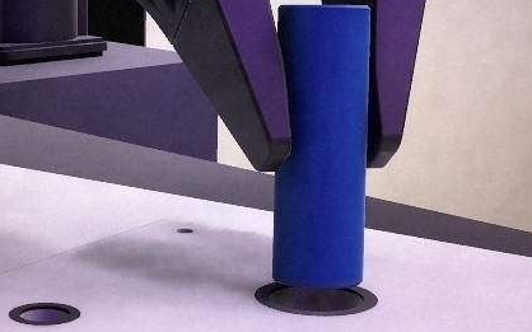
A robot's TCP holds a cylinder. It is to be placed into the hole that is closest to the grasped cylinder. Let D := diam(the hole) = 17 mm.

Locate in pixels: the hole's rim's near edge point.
(315, 311)
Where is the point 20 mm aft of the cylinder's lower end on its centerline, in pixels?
(320, 170)
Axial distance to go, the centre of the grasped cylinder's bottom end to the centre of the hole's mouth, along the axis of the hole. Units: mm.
3.1 mm
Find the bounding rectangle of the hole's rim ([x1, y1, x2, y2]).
[268, 283, 363, 311]
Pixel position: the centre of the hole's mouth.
(315, 296)
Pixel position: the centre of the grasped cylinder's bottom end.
(317, 281)
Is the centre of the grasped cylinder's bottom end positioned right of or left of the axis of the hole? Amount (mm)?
0.2 mm right
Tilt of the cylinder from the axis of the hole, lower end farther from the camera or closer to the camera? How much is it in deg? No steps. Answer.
6.3° closer
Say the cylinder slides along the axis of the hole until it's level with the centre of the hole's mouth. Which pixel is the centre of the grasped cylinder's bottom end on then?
(316, 297)
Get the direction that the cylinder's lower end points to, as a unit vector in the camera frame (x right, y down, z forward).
[-0.01, 1.00, 0.09]
